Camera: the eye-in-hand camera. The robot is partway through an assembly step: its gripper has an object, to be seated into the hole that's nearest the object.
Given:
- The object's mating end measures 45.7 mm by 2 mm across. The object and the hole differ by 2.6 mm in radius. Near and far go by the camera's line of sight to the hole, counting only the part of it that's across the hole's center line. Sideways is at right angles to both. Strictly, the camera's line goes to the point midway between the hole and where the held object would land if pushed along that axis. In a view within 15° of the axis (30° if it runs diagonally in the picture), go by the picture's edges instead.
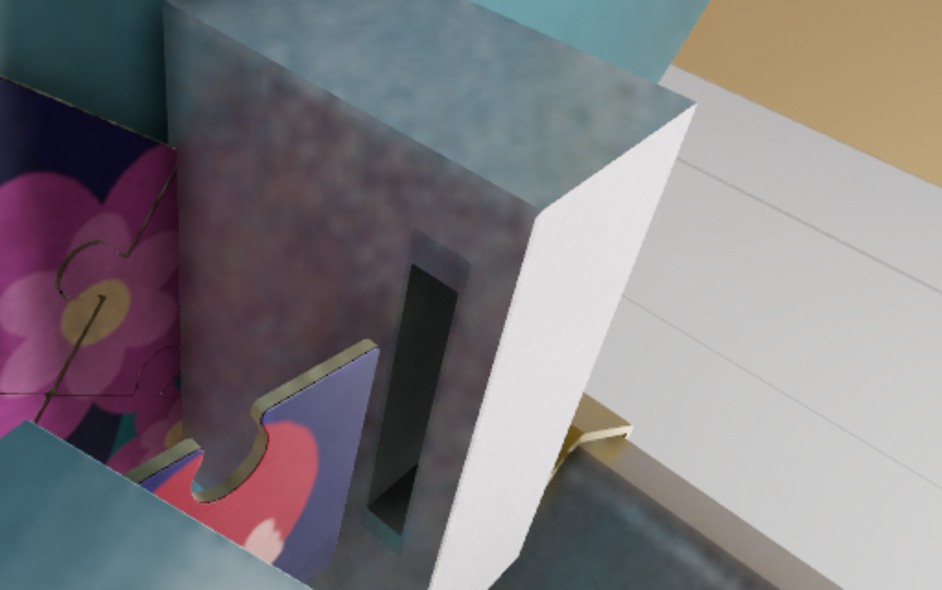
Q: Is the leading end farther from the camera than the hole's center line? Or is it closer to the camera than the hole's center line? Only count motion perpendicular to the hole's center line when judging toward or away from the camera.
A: farther
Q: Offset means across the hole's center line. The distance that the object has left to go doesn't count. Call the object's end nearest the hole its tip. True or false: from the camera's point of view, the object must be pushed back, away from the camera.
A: False
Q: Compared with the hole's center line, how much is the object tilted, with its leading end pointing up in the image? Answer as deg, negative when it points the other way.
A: -5
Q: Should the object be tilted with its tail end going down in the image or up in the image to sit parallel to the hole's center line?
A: down
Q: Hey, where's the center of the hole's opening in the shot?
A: [405, 416]
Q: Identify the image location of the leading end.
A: [349, 461]
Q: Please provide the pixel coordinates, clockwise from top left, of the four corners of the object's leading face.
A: [369, 336], [381, 346], [333, 561], [324, 552]
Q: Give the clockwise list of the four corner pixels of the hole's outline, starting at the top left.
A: [411, 262], [458, 292], [401, 536], [366, 508]
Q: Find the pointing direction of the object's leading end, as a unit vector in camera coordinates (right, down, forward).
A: [0.73, -0.37, 0.58]
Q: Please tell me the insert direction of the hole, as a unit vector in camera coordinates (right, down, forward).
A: [0.68, -0.44, 0.58]
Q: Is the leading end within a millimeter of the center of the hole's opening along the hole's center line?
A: no
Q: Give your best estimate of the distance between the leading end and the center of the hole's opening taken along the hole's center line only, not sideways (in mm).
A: 9.5
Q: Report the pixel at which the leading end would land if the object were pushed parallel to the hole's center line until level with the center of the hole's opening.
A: [394, 425]
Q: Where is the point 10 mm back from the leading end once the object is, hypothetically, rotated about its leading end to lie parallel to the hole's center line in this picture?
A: [296, 504]
